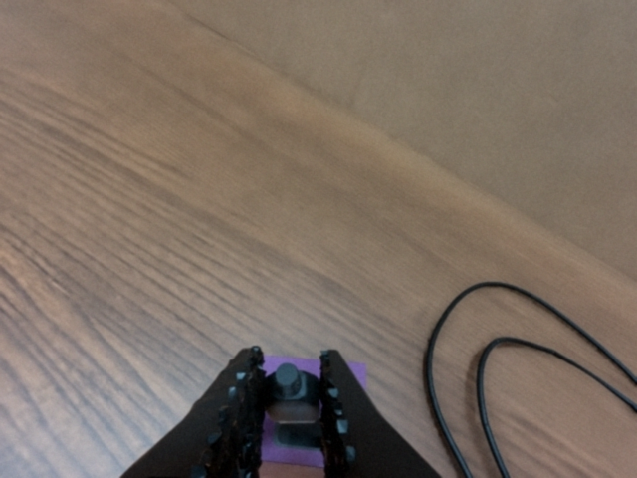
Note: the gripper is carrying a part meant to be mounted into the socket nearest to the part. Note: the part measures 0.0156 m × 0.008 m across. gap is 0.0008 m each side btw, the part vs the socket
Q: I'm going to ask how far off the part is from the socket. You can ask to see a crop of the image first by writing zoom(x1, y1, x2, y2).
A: zoom(210, 308, 380, 478)
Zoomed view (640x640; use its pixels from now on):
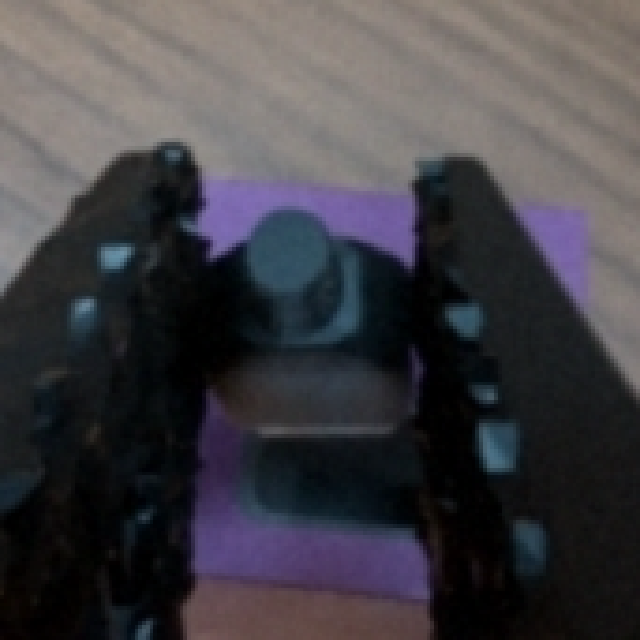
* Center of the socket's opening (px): [347, 462]
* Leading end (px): [327, 406]
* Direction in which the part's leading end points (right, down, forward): [0.01, 0.65, 0.76]
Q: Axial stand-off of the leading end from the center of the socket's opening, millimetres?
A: Unclear when looking along the axis: about 5 to 20 mm. A side view would settle it.
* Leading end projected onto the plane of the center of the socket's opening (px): [337, 445]
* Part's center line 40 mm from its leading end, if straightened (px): [278, 213]
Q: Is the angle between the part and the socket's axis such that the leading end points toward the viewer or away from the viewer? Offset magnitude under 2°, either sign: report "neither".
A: Away
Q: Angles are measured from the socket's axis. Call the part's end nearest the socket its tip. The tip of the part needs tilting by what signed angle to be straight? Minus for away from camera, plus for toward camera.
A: +5.0°
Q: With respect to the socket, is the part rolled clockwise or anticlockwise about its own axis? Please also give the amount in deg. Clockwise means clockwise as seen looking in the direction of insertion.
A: Anticlockwise, 6.5°
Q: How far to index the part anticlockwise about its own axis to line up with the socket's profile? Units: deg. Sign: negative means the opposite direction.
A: -6.5
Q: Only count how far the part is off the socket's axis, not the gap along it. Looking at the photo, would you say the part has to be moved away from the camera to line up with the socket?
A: No
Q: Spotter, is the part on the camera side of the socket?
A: No
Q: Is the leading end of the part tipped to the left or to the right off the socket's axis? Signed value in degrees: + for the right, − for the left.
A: 0.0
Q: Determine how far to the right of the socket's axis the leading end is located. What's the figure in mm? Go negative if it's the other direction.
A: -0.5
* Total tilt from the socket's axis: 5.0°
